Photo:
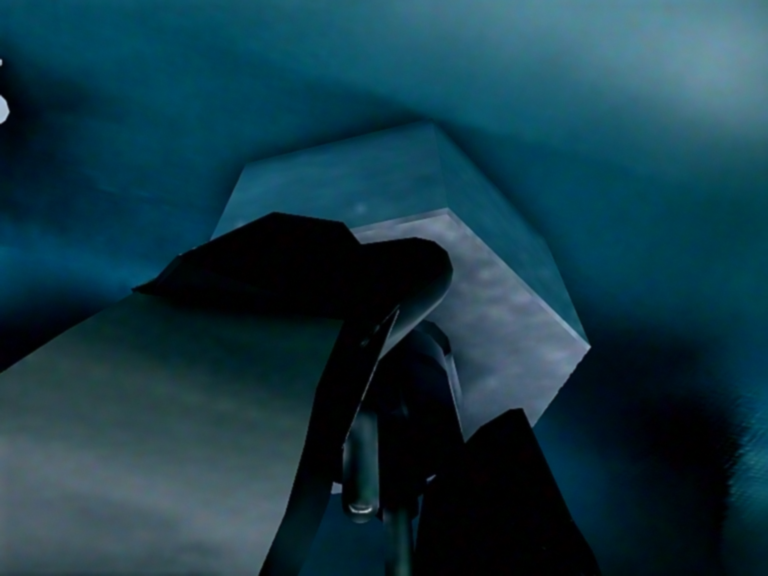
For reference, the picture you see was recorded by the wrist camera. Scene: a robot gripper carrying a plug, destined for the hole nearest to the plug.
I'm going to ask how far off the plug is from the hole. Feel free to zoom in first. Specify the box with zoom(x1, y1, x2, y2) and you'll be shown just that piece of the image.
zoom(220, 116, 680, 576)
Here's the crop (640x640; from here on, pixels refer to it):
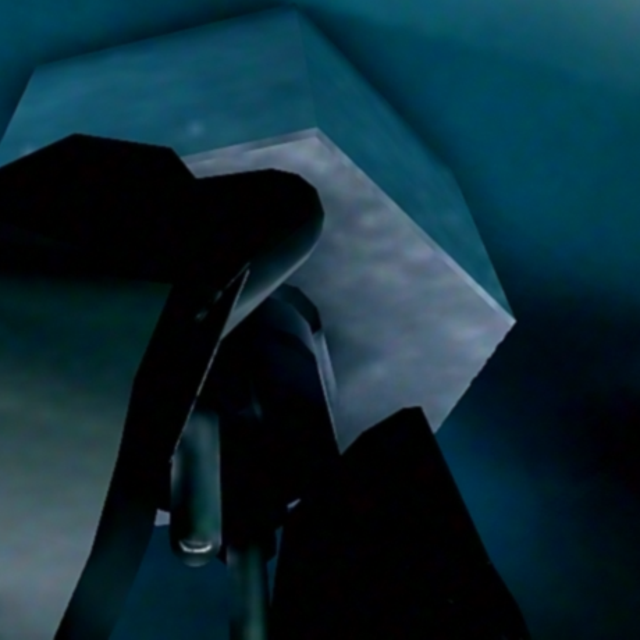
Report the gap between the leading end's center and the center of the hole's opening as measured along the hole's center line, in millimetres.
6.3 mm
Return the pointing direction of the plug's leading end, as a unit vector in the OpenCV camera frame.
[-0.03, -0.53, 0.85]
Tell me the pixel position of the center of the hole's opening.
(218, 375)
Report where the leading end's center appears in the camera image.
(220, 389)
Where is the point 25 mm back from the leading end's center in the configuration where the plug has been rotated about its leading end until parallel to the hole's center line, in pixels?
(217, 614)
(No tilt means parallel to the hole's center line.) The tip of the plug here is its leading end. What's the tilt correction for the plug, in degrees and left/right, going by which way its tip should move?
1.7° right
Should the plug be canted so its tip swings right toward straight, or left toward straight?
Right
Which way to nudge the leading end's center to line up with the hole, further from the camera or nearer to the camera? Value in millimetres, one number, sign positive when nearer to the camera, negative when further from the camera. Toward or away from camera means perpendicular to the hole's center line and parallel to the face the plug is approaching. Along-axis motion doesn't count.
-4.8
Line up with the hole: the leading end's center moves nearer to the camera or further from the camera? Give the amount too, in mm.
further, 4.8 mm
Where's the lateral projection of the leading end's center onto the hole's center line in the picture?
(217, 416)
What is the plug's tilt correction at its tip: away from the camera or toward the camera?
The tip needs 6.6° toward the camera.
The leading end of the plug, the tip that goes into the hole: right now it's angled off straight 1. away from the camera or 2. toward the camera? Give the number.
1
